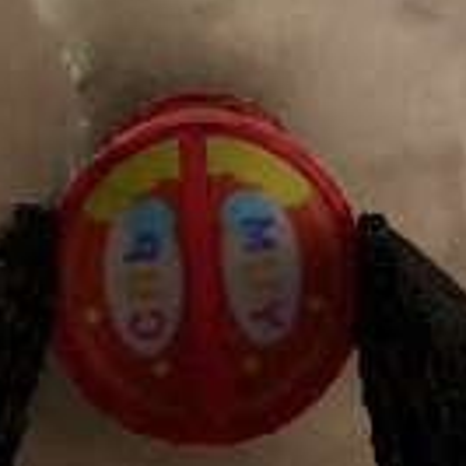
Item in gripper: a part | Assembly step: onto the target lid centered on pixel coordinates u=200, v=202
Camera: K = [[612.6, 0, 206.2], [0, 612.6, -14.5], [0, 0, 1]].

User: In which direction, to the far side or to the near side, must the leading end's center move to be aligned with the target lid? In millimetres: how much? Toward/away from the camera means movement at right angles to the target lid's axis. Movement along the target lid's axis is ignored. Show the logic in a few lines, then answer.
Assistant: Leading end at (203, 265), target lid at (200, 202)
Gap along the axis ≈ 38.4 mm
Pushed straight on, it lands at (204, 191)
Its miss has a component of 11.2 px to the near side
Scale that way ≈ 4.48 px/mm
Offset = 11.2 / 4.48 = 2.5 mm
=> 2.5 mm to the far side
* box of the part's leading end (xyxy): [50, 110, 357, 422]
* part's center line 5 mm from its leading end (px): (203, 278)
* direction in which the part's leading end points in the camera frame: [0.00, 0.04, 1.00]
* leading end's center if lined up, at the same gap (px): (199, 280)
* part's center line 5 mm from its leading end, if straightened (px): (203, 279)
